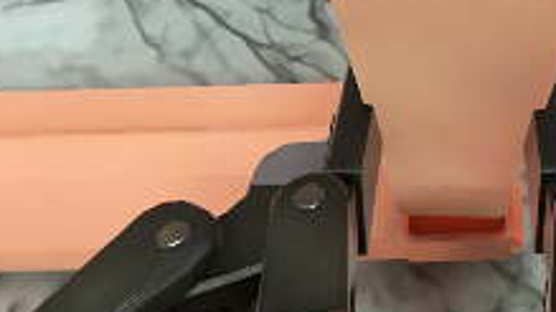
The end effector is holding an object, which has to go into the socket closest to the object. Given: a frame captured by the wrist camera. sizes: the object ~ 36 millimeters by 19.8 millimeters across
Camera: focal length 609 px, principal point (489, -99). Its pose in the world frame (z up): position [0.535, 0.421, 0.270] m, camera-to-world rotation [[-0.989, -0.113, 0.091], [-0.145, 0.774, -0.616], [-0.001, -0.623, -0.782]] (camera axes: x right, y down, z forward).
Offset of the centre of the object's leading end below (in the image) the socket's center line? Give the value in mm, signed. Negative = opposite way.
-5
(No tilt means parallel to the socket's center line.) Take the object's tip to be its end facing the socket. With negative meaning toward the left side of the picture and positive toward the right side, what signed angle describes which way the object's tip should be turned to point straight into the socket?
+3°
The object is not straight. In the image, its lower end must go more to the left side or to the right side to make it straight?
right
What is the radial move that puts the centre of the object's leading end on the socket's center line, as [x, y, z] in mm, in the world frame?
[-1.0, 4.8, 0.0]
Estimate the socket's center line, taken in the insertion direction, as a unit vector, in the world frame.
[0.00, 0.00, -1.00]
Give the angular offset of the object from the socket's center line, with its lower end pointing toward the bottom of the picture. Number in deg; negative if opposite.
-2
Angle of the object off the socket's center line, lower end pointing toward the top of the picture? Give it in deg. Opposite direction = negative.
2
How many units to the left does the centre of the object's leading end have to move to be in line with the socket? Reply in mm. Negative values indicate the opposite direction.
0
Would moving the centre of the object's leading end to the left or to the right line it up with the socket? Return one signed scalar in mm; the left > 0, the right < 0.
0
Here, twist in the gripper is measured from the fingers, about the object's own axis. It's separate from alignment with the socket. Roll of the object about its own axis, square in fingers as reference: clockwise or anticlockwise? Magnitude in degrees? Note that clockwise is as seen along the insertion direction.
2 degrees clockwise
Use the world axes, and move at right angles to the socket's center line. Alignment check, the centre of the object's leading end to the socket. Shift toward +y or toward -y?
+y
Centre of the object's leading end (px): (453, 184)
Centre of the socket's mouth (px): (454, 202)
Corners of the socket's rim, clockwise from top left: (402, 173), (505, 169), (508, 233), (399, 237)
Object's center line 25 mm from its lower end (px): (453, 166)
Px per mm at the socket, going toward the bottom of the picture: 3.1
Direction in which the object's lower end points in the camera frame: [-0.05, 0.60, 0.80]
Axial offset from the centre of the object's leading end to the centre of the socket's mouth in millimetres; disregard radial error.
Unclear when looking along the axis: probably 0 to 15 mm. A look from the side would settle it.
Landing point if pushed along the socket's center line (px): (453, 187)
